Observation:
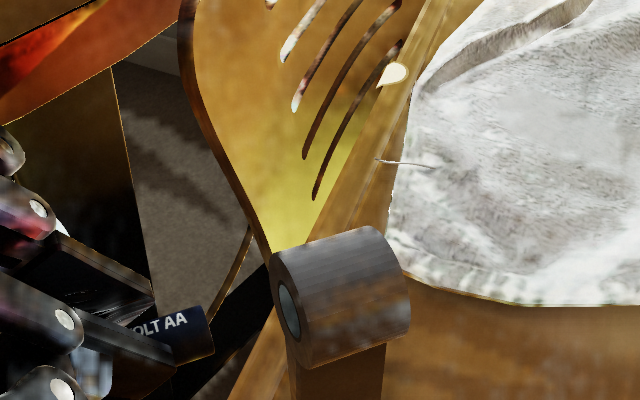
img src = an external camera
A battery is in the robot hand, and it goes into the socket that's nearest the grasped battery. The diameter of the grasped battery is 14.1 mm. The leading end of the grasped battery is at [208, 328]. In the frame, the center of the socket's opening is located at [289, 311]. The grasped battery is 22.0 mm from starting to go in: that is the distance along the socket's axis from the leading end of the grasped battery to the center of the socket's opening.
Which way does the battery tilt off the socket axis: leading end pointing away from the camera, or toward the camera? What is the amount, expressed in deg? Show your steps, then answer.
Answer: If it were straight, the battery would be seen about 83° from end-on
It's seen about 86° from end-on
Its back end leans 86 - 83 = 3° away from the camera, so its leading end points toward the camera
Answer: Toward, 3°
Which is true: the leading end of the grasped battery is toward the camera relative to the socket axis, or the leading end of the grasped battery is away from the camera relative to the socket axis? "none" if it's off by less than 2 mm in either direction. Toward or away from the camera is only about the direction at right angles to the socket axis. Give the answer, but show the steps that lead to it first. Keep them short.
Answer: Leading end at [208, 328], socket at [289, 311]
Gap along the axis ≈ 22.0 mm
Pushed straight in, it lands at [283, 304]
Its miss has a component of 3.9 px away from the camera
Scale that way ≈ 0.8 px/mm
Offset = 3.9 / 0.8 = 4.9 mm
Answer: Away
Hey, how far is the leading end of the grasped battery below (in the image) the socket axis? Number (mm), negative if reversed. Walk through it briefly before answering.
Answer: Leading end at [208, 328], socket at [289, 311]
Gap along the axis ≈ 22.0 mm
Pushed straight in, it lands at [283, 304]
Its miss has a component of 8.2 px up in the image
Scale that way ≈ 3.57 px/mm
Offset = 8.2 / 3.57 = 2.3 mm
Answer: -2.3
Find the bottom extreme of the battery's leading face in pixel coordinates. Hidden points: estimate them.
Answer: [216, 353]
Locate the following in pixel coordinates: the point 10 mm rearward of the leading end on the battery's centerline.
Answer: [173, 340]
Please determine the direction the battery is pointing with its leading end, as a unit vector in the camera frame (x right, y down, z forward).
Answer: [0.93, -0.27, 0.26]
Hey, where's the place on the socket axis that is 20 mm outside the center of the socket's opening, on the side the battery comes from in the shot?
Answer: [220, 333]
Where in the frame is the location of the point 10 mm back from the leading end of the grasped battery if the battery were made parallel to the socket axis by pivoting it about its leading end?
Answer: [173, 339]
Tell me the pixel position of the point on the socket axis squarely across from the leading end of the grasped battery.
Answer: [213, 335]
